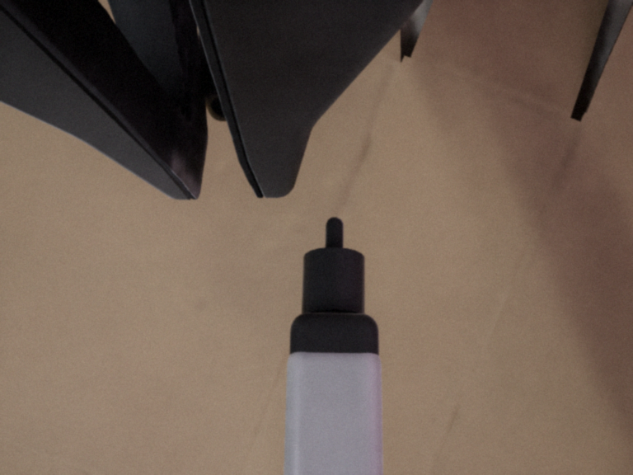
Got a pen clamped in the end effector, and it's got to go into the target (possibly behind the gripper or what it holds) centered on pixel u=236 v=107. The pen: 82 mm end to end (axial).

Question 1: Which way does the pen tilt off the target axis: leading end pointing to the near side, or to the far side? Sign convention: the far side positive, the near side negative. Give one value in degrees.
+10
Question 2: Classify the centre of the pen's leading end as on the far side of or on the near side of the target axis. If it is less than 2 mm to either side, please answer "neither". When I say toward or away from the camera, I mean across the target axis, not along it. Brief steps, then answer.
Leading end at [334, 217], target at [236, 107]
Gap along the axis ≈ 20.6 mm
Pushed straight in, it lands at [337, 94]
Its miss has a component of 17.5 px to the near side
Scale that way ≈ 2.3 px/mm
Offset = 17.5 / 2.3 = 7.6 mm
Final answer: Near side
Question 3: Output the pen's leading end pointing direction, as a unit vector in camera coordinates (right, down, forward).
[0.02, -0.93, 0.37]
